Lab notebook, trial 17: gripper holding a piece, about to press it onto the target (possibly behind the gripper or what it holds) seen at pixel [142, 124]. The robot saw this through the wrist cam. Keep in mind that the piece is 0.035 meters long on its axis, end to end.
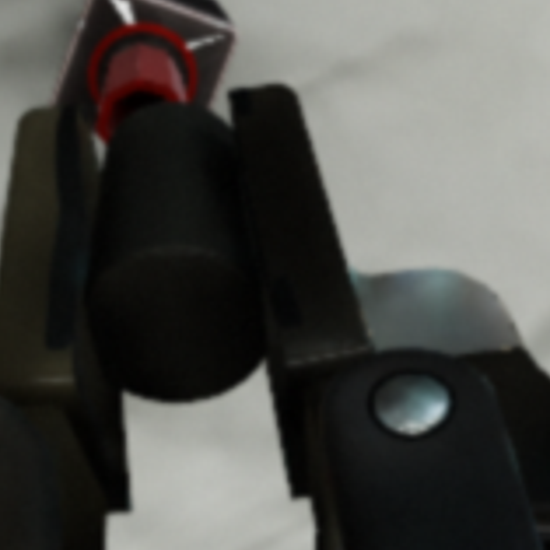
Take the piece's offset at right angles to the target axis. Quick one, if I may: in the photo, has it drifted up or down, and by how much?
Down, 1.7 mm
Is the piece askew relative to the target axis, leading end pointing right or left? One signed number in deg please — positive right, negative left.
3
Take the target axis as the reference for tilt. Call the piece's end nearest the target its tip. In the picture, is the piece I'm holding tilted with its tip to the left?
No
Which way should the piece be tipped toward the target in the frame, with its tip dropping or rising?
dropping
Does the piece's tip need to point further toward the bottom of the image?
Yes
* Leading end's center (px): (174, 166)
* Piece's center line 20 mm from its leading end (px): (175, 248)
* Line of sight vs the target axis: 15 degrees
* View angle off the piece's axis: 24 degrees
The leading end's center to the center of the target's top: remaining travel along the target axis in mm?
Can't tell exactly from nearly end-on: about 9 to 23 mm. A side view would settle it.
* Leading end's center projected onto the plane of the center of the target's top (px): (169, 136)
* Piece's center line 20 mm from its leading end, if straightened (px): (183, 225)
